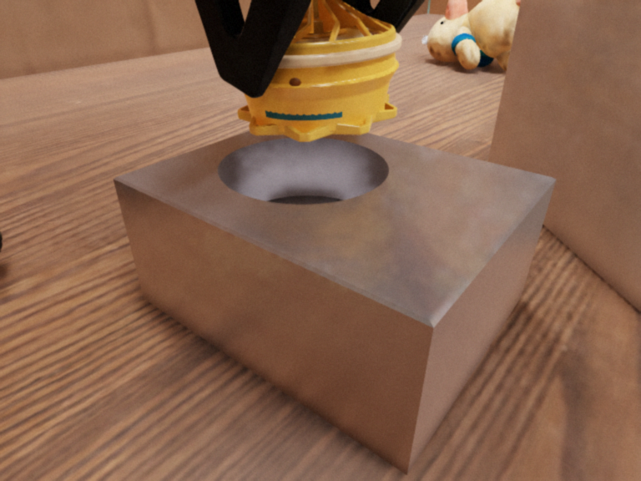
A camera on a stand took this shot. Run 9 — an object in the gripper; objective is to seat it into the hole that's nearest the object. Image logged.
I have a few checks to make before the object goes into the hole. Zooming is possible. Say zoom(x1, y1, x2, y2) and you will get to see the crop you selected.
zoom(130, 0, 480, 350)
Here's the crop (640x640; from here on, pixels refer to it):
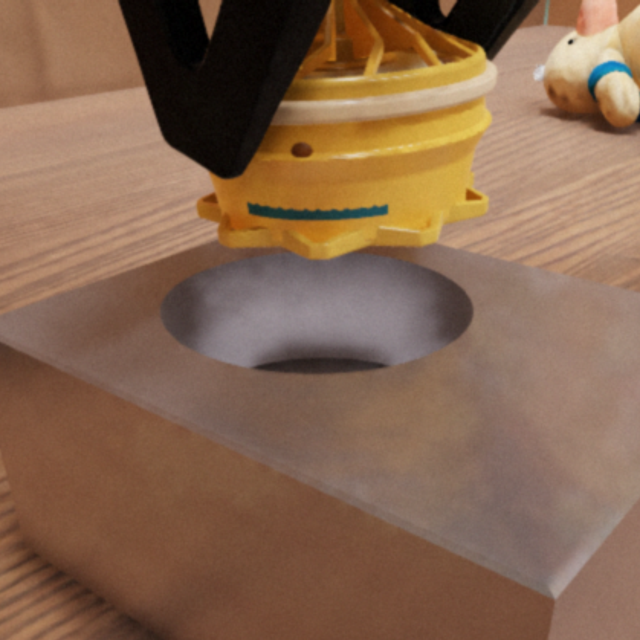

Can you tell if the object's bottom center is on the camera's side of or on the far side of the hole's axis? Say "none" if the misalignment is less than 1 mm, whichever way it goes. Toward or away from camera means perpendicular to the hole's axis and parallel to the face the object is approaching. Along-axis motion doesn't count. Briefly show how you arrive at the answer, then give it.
Bottom at (343,208), hole at (317,302)
Gap along the axis ≈ 12.3 mm
Pushed straight in, it lands at (342,274)
Its miss has a component of 27.7 px away from the camera
Scale that way ≈ 2.08 px/mm
Offset = 27.7 / 2.08 = 13.3 mm
So: far side

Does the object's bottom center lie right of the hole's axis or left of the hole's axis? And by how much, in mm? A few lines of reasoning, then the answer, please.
Bottom at (343,208), hole at (317,302)
Gap along the axis ≈ 12.3 mm
Pushed straight in, it lands at (342,274)
Its miss has a component of 25.9 px right
Scale that way ≈ 5.62 px/mm
Offset = 25.9 / 5.62 = 4.6 mm
So: 4.6 mm right

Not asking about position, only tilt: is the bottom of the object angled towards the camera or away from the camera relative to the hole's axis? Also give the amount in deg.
1° away

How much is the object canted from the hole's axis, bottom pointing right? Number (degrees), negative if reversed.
4
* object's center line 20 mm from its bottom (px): (334,87)
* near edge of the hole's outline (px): (315,373)
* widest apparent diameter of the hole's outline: 313 px
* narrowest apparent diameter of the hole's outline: 121 px
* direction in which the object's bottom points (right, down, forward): [0.06, 0.84, 0.54]
